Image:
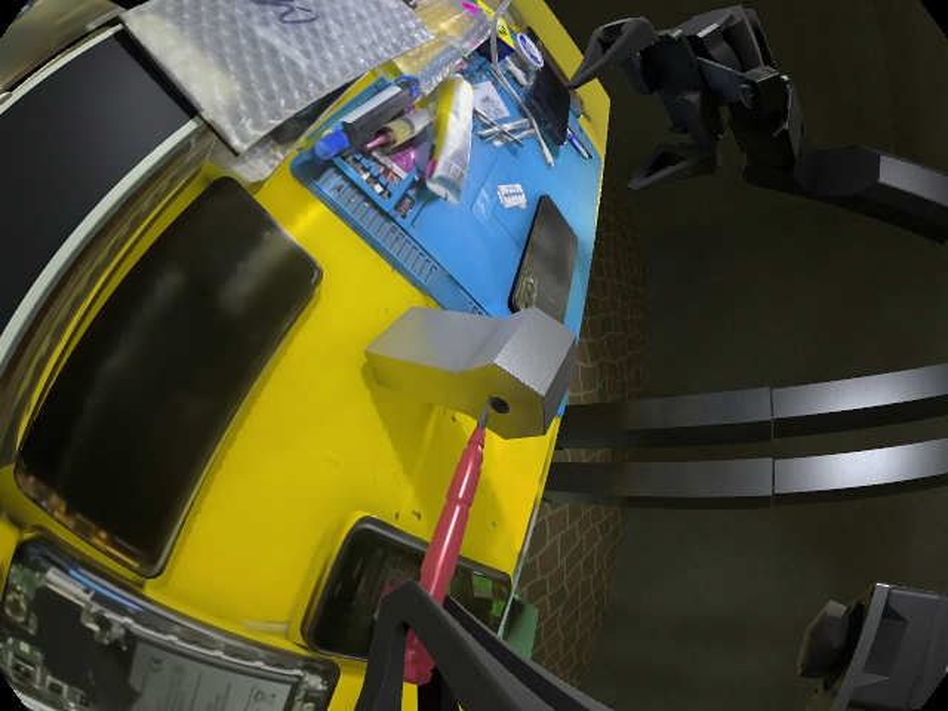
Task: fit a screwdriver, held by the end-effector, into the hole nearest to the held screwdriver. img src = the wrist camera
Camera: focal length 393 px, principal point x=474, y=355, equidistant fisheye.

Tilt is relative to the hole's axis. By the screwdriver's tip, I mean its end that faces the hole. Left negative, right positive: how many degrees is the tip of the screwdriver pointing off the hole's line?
-15°

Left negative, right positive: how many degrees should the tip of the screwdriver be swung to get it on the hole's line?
15°

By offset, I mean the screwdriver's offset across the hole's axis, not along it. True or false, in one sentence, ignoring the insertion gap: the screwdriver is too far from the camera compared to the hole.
False, it is not too far from the camera.

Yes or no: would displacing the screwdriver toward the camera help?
No

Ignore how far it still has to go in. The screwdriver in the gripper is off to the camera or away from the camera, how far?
To the camera, 6.8 mm.

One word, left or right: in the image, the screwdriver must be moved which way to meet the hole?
right
